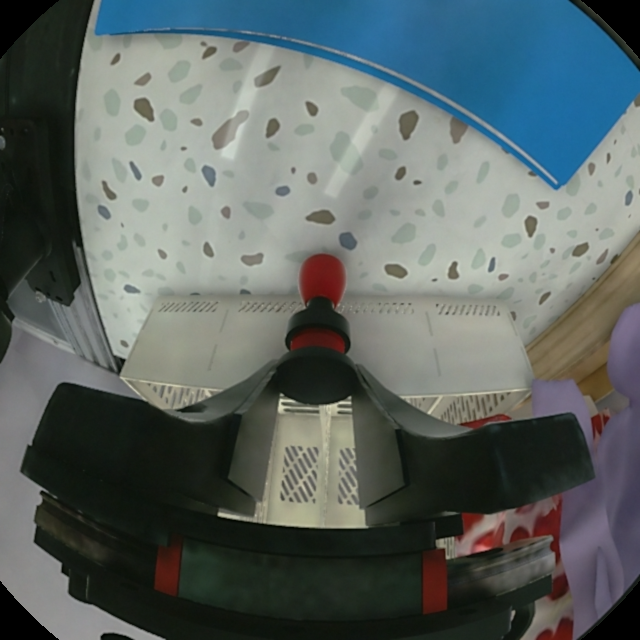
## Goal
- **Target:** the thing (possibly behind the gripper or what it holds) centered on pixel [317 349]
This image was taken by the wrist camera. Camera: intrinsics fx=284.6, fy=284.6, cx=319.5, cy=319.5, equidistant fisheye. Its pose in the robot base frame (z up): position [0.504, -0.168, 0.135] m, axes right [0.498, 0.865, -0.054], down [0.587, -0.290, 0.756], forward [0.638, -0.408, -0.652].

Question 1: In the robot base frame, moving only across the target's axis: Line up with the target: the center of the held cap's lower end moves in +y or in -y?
-y
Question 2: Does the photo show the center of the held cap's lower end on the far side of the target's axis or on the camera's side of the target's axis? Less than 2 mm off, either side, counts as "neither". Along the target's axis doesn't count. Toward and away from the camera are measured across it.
Camera's side
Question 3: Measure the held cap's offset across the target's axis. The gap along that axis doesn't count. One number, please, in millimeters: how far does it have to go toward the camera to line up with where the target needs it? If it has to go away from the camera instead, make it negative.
-14.6 mm
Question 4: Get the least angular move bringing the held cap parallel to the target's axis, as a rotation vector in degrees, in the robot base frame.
[4, 6, 0]
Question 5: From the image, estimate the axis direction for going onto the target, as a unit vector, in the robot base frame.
[0.00, 0.00, -1.00]
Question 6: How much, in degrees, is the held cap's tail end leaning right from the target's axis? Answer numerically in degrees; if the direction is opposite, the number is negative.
0
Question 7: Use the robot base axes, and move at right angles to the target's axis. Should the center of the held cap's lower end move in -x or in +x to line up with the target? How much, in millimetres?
+x, 12.1 mm
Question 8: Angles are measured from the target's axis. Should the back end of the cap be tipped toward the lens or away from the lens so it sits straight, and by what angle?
Away from the lens, 7°
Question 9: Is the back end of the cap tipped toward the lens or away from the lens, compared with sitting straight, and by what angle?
Toward the lens, 7°
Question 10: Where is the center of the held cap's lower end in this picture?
(316, 373)
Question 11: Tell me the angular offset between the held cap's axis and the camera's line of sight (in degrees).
53°
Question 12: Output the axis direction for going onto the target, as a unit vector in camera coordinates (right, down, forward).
[0.05, -0.76, 0.65]
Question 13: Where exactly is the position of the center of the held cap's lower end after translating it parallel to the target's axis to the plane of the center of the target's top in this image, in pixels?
(319, 334)
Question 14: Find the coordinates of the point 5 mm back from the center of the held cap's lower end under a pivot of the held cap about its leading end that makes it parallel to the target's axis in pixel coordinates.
(315, 382)
